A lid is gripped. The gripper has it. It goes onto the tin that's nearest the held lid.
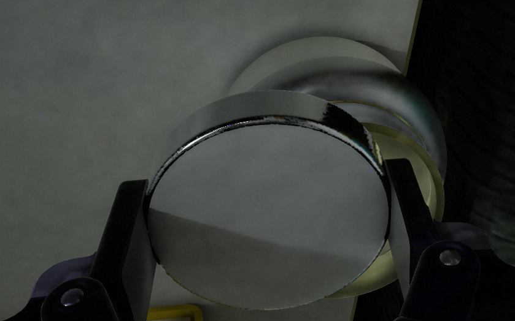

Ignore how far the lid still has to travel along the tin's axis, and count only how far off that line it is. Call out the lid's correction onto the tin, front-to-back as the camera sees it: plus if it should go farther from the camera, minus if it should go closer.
+18.4 mm

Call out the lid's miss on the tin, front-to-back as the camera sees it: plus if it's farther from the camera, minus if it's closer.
-18.4 mm

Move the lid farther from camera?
Yes

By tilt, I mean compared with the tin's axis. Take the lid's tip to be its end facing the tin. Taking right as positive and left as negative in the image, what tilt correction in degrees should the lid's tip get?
-4.8°

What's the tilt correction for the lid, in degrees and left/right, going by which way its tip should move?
4.8° left

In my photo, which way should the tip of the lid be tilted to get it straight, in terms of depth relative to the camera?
Away from the camera

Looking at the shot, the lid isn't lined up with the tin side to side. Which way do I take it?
Right
